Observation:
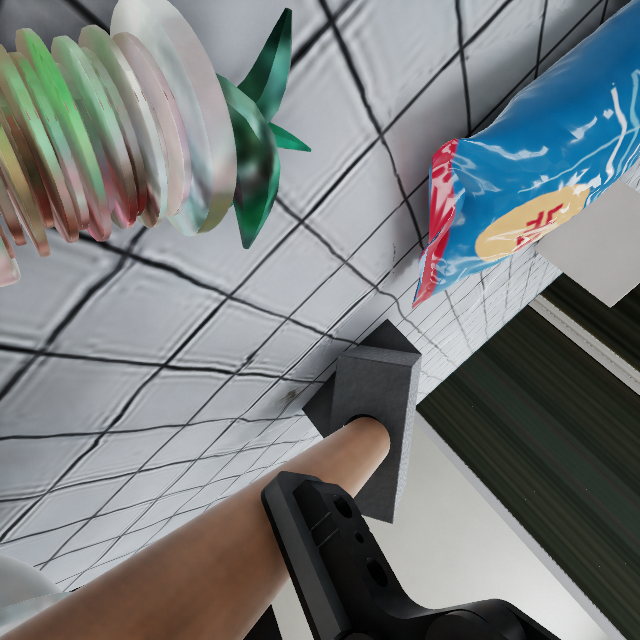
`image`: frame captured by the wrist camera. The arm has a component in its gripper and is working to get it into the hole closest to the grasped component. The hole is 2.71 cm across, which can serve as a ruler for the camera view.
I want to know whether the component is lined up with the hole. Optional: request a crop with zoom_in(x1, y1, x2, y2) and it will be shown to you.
zoom_in(270, 370, 420, 520)
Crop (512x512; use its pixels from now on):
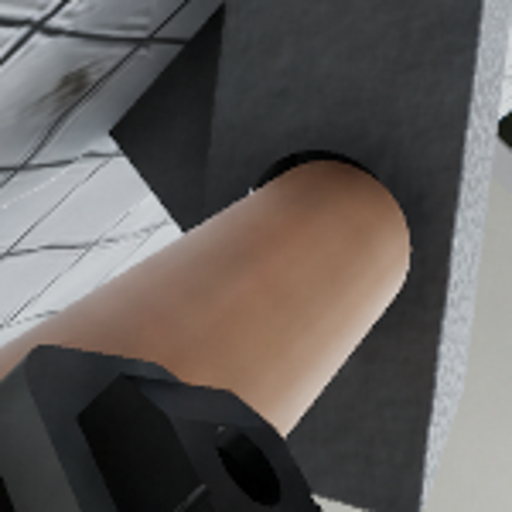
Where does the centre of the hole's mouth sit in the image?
(322, 229)
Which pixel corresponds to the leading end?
(331, 241)
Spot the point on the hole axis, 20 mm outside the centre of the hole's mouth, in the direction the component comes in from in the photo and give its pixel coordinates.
(292, 269)
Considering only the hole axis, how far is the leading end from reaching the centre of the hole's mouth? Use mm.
5 mm
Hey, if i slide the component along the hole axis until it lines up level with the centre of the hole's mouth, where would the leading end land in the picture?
(338, 231)
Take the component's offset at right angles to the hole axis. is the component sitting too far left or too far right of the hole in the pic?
too far right
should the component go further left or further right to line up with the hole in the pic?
further left
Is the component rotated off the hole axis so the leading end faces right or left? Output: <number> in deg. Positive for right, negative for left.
+1
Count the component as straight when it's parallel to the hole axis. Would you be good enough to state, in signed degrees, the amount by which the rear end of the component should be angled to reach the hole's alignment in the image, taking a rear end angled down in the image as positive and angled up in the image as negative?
+6°
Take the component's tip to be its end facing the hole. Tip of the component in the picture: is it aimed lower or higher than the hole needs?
lower
